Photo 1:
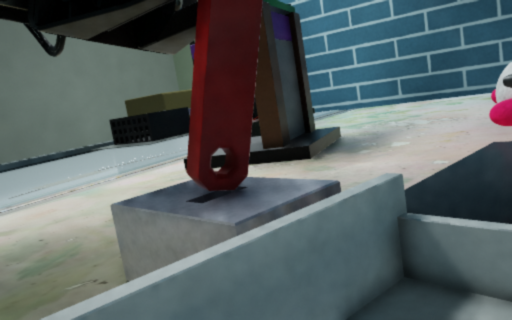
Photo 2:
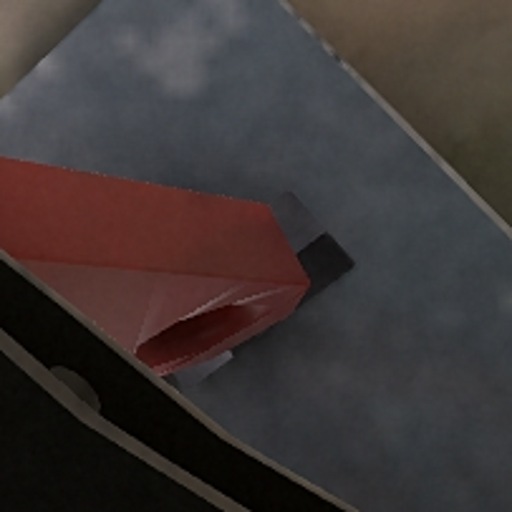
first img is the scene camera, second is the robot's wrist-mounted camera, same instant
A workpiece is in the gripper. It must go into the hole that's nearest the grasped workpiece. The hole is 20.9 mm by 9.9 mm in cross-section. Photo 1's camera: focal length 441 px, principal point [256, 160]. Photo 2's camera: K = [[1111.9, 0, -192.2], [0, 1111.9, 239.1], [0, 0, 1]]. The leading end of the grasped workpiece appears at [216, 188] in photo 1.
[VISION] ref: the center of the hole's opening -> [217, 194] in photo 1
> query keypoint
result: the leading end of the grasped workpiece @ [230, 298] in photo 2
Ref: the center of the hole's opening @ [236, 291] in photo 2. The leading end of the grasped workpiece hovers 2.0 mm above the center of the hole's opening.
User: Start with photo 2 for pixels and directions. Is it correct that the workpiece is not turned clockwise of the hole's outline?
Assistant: No

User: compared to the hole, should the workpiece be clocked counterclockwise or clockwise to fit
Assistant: counterclockwise

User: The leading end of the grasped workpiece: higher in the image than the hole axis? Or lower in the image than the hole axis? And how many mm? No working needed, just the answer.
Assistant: lower, 0.7 mm

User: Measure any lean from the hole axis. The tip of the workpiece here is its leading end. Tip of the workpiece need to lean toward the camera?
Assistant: No
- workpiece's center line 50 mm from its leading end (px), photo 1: [227, 43]
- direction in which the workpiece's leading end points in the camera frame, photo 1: [-0.09, 0.99, 0.12]
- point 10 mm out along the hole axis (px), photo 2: [205, 286]
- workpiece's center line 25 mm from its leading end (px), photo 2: [73, 286]
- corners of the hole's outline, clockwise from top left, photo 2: [129, 316], [289, 188], [357, 264], [186, 391]
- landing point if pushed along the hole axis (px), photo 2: [236, 299]
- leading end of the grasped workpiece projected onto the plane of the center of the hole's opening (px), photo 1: [217, 193]
